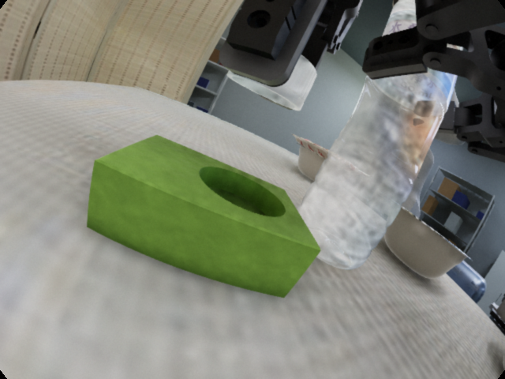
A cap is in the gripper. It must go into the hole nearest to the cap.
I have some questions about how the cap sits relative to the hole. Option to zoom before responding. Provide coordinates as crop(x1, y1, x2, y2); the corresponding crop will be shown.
crop(60, 50, 280, 270)
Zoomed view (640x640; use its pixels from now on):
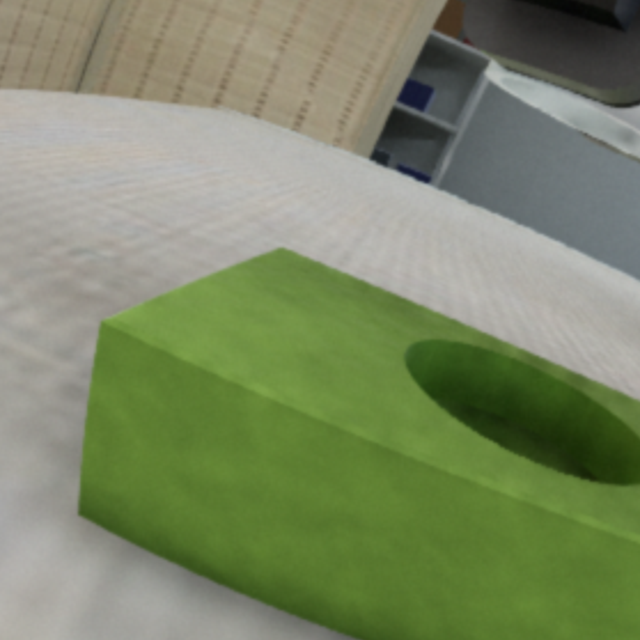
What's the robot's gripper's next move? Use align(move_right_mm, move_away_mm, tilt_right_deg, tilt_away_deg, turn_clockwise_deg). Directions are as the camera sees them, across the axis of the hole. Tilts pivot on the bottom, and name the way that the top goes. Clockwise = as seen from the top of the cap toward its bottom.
align(9.4, -5.2, 0, 2, 0)
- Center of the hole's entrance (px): x=533, y=404
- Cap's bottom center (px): x=591, y=124
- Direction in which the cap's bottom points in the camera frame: [-0.44, 0.84, 0.31]
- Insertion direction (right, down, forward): [-0.44, 0.85, 0.29]
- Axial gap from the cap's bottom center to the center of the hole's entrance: 36.2 mm
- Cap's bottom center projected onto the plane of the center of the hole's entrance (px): x=475, y=364
